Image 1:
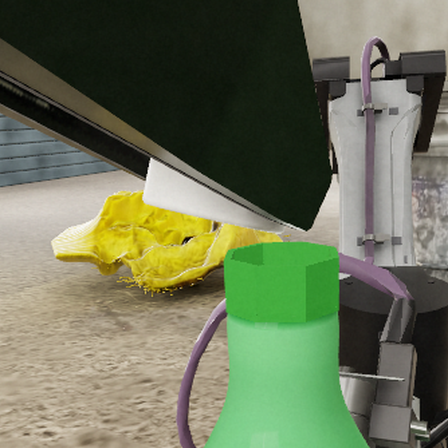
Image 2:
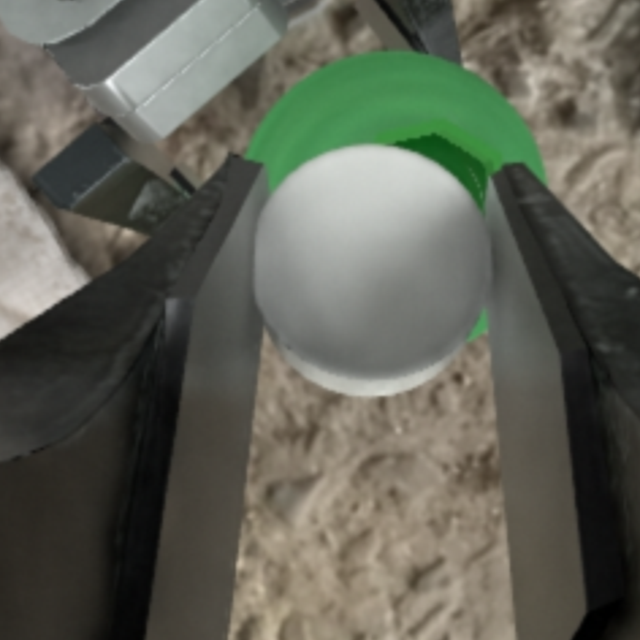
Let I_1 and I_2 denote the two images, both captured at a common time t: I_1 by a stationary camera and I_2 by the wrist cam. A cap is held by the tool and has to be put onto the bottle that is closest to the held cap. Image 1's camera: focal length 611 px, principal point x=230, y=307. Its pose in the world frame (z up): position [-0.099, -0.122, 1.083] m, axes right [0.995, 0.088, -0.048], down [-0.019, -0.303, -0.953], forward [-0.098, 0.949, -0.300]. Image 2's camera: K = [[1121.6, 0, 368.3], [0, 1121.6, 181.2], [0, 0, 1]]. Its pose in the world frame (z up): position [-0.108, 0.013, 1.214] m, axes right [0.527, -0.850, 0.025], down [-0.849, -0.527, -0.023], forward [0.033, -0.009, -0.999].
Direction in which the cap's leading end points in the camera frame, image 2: [-0.02, 0.32, 0.95]
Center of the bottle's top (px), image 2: x=429, y=204
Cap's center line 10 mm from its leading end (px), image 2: x=370, y=267
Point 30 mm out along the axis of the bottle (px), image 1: x=277, y=100
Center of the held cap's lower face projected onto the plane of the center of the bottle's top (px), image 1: x=215, y=253
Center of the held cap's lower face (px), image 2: x=368, y=285
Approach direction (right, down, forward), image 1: [0.05, 0.95, 0.30]

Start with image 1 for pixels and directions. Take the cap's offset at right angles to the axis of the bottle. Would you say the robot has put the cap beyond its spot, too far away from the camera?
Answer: Yes

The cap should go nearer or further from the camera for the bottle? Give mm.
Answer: Nearer, 2.7 mm.
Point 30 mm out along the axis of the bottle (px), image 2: x=450, y=203
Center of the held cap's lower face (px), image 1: x=213, y=218
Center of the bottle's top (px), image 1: x=281, y=253

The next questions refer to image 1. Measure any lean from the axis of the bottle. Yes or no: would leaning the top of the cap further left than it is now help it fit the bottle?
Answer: yes

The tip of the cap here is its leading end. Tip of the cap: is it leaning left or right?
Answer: Left.
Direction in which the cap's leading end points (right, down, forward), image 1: [-0.22, 0.96, 0.16]

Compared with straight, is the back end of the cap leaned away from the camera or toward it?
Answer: Away from the camera
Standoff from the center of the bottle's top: 7.4 mm
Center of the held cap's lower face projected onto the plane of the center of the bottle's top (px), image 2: x=367, y=281

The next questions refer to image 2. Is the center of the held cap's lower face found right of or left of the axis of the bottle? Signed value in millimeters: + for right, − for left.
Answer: -8.8
